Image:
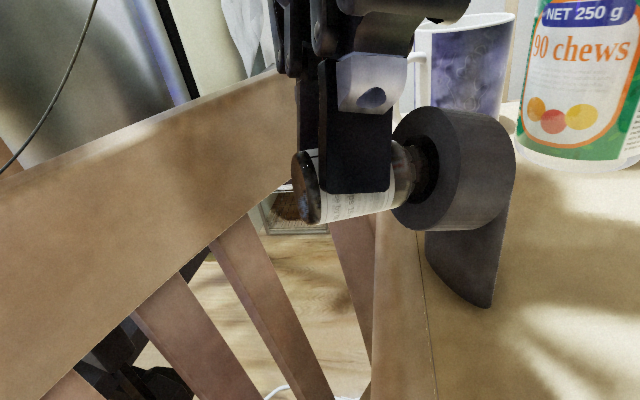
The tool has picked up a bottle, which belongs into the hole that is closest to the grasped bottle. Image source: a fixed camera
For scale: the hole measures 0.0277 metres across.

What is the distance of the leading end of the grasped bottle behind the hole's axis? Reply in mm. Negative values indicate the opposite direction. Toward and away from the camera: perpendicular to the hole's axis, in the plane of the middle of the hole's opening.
-3

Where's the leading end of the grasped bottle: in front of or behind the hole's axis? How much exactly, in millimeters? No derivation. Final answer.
3 mm in front

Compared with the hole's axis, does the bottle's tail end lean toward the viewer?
No

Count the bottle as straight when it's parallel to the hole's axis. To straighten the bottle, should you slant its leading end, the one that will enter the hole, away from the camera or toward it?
away

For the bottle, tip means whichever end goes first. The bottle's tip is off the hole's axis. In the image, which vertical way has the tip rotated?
Up

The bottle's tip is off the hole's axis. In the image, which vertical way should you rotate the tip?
Down

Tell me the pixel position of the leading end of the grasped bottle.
(415, 169)

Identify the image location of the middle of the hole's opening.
(415, 169)

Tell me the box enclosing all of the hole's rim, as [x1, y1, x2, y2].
[395, 133, 439, 204]

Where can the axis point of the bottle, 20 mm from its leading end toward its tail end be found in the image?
(367, 177)

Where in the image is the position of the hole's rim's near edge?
(439, 170)

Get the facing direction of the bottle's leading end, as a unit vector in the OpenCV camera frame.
[0.95, -0.18, 0.26]

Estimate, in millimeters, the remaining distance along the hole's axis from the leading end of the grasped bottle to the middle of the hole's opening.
2 mm

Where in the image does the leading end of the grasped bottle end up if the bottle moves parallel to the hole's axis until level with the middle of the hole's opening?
(420, 169)

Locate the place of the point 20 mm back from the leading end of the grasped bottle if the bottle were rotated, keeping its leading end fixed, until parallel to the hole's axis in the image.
(368, 166)

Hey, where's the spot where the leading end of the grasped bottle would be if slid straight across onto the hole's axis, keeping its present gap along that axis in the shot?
(410, 169)

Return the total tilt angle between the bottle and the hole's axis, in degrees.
12.4
